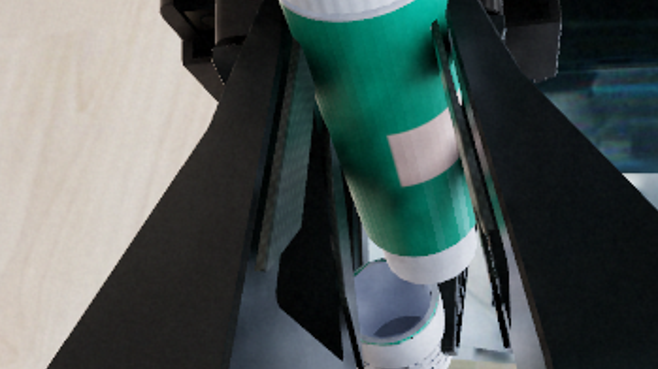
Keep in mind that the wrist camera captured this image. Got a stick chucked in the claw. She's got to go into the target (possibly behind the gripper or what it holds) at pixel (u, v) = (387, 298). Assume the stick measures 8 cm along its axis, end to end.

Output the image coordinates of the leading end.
(430, 246)

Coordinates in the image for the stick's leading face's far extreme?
(419, 212)

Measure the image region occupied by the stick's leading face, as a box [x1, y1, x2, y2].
[385, 210, 476, 284]

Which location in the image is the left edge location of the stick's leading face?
(385, 259)

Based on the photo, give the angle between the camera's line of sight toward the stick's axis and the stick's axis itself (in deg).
38°

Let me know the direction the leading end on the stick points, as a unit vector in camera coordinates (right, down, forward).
[0.10, 0.61, 0.79]

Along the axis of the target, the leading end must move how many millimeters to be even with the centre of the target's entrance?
20 mm

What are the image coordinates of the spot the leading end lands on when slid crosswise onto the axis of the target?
(370, 251)

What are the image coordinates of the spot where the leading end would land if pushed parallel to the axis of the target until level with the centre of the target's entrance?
(442, 293)

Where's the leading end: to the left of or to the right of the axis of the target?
right

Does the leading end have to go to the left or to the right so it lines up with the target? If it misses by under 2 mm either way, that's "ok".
left

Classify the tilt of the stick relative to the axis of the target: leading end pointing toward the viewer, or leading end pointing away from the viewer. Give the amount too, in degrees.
toward, 2°

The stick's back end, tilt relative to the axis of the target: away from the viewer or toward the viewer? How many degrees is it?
away, 2°

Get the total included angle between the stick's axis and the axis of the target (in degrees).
2°
